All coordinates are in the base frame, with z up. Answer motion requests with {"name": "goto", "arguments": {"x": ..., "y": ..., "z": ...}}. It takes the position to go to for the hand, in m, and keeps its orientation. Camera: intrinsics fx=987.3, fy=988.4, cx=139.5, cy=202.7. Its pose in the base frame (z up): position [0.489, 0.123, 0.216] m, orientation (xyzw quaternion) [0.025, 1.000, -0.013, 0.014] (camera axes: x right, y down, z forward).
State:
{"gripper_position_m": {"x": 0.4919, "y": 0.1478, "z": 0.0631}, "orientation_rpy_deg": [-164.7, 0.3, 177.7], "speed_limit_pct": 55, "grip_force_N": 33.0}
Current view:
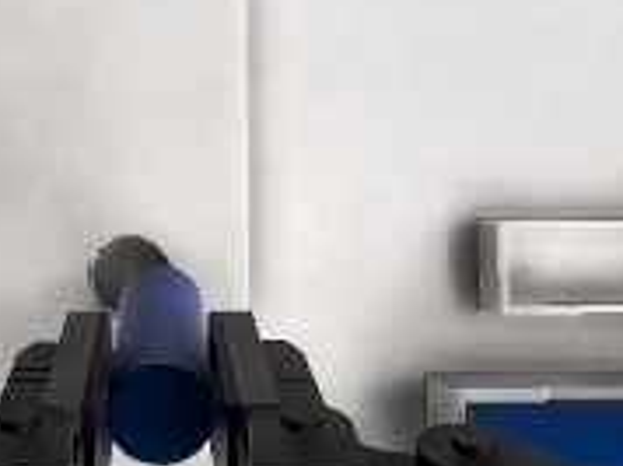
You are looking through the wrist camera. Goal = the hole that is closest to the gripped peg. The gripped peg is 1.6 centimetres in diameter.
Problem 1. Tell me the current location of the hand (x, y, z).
{"x": 0.4919, "y": 0.1478, "z": 0.0631}
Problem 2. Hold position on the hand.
{"name": "goto", "arguments": {"x": 0.4919, "y": 0.1478, "z": 0.0631}}
